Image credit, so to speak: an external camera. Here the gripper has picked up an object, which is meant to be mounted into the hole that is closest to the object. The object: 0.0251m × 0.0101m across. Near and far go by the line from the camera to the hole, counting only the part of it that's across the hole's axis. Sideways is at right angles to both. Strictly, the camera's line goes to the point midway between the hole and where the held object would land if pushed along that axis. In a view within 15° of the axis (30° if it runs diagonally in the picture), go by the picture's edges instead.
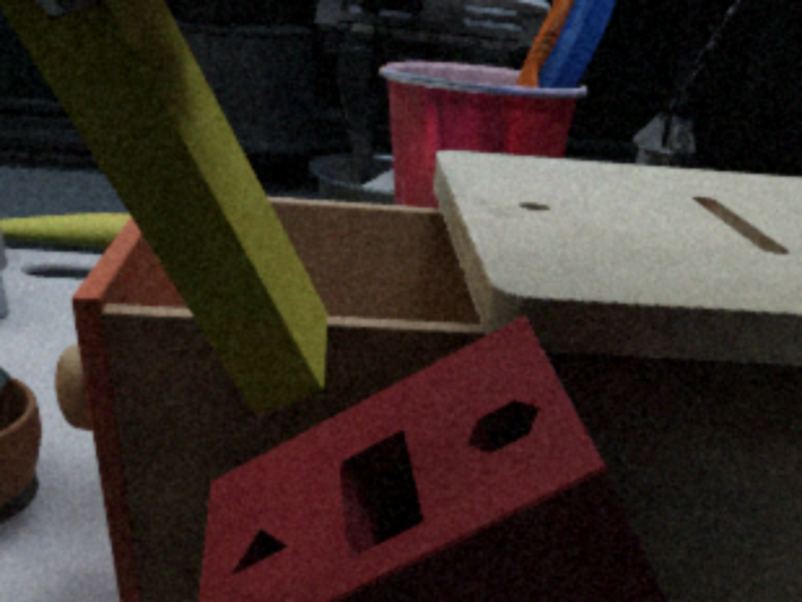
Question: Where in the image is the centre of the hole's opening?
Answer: (377, 489)

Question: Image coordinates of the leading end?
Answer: (296, 365)

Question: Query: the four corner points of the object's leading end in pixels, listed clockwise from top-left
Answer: (272, 340), (329, 315), (324, 394), (258, 422)

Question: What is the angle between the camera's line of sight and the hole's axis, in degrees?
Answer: 60 degrees

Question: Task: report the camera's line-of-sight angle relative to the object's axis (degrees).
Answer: 69 degrees

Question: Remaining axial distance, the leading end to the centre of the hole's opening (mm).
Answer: 24 mm

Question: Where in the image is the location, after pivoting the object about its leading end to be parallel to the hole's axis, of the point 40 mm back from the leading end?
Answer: (107, 81)

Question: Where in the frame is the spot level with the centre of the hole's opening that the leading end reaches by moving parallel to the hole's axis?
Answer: (379, 489)

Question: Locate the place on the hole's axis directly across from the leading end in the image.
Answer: (294, 365)

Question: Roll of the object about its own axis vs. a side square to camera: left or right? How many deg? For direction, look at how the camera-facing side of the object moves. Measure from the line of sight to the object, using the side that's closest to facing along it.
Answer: left, 15 degrees

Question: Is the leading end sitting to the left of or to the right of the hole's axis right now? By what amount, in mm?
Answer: 0 mm

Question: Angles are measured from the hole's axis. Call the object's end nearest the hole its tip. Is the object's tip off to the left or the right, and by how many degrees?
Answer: The left, 4°

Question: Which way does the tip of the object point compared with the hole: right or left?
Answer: Left

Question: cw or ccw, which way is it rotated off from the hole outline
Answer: cw
